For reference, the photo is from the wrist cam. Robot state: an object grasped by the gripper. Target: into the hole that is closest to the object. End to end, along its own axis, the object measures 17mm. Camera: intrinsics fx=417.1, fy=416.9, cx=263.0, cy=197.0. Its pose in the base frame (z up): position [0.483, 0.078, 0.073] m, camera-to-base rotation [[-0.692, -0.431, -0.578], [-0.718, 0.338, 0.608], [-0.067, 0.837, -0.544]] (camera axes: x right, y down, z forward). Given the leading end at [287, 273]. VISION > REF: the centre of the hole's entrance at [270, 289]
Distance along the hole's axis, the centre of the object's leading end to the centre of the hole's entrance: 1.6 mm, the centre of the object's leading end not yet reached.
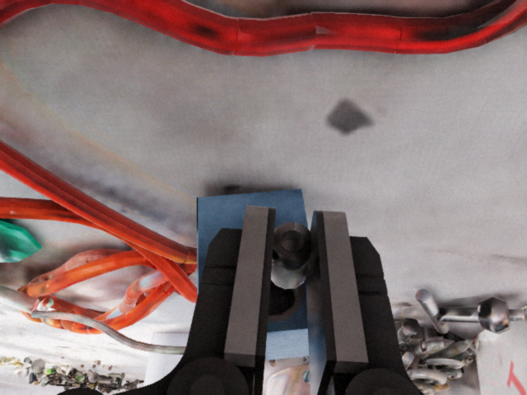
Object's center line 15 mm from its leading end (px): [291, 245]
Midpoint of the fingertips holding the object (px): [291, 257]
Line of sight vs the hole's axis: 21°
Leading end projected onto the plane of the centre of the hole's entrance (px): [287, 275]
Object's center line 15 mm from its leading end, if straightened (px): [289, 248]

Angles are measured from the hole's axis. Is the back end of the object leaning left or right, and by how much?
Right, 2°

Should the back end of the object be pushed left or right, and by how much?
Left, 2°

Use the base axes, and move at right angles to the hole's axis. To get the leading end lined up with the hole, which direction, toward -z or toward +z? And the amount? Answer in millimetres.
+z, 4.1 mm

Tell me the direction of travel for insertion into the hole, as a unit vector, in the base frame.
[-0.73, 0.69, 0.00]

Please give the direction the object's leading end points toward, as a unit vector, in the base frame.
[-0.70, 0.71, 0.07]

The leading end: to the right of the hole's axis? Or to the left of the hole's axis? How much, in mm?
Right, 4.1 mm

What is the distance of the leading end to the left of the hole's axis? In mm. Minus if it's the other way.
-4.1

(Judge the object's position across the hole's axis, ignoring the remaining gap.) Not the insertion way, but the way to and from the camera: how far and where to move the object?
4.1 mm closer to the camera

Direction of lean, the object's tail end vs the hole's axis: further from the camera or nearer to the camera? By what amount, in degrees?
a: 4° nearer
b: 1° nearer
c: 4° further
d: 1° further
c

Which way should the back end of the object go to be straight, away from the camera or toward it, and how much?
Toward the camera, 4 degrees.
